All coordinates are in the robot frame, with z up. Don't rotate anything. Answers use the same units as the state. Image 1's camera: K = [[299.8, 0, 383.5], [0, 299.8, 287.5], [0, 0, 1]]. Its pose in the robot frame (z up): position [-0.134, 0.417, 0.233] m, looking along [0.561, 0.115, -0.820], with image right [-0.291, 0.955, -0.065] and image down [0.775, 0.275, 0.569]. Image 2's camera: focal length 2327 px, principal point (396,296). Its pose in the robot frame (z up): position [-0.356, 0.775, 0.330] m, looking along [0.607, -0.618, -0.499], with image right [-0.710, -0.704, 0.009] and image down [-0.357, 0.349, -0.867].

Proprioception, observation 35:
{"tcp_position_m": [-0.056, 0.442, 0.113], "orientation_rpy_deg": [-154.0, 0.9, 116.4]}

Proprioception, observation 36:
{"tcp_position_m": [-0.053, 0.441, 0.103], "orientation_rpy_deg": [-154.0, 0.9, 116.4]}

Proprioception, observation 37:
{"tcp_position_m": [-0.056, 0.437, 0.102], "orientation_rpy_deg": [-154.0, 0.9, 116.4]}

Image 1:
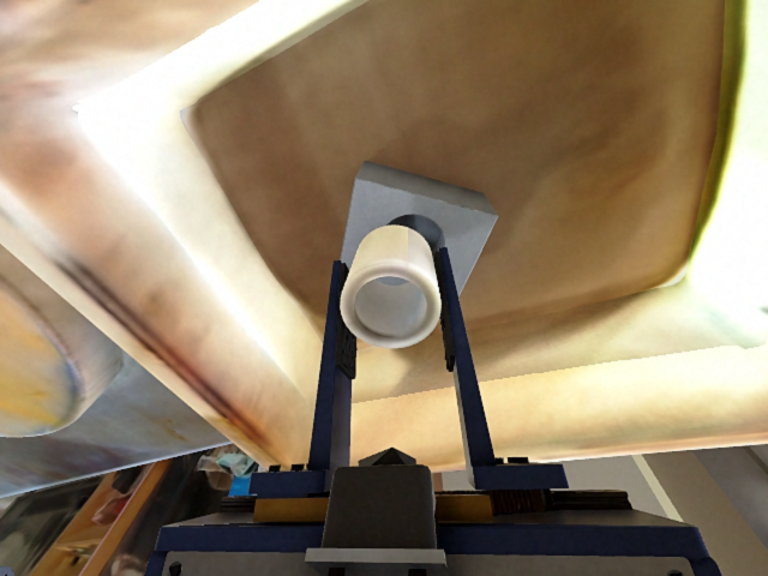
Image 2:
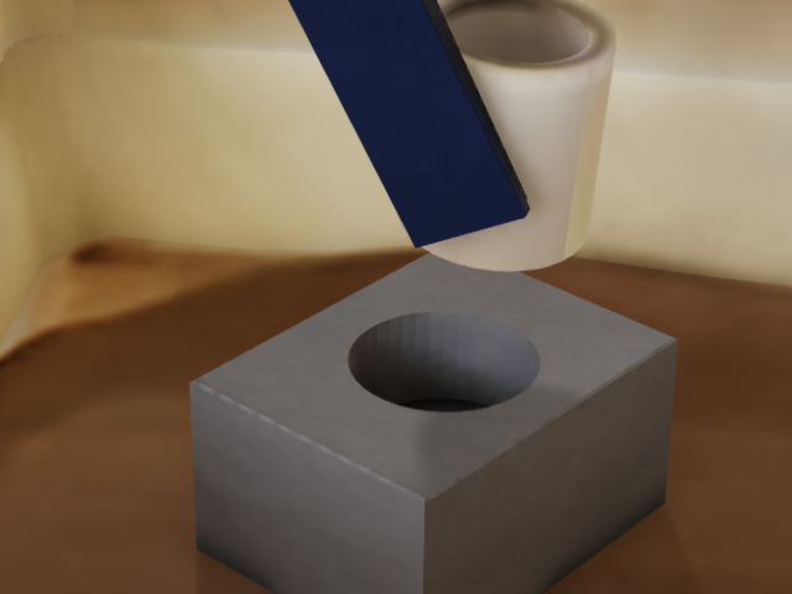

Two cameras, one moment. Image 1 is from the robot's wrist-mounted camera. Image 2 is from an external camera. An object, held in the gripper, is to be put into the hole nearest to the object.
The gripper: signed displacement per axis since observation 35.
[0.000, -0.005, -0.011]
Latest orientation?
[-154.0, 0.9, 116.4]
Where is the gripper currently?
[-0.056, 0.437, 0.102]
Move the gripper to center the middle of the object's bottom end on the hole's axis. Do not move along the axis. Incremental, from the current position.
[0.003, 0.012, 0.000]
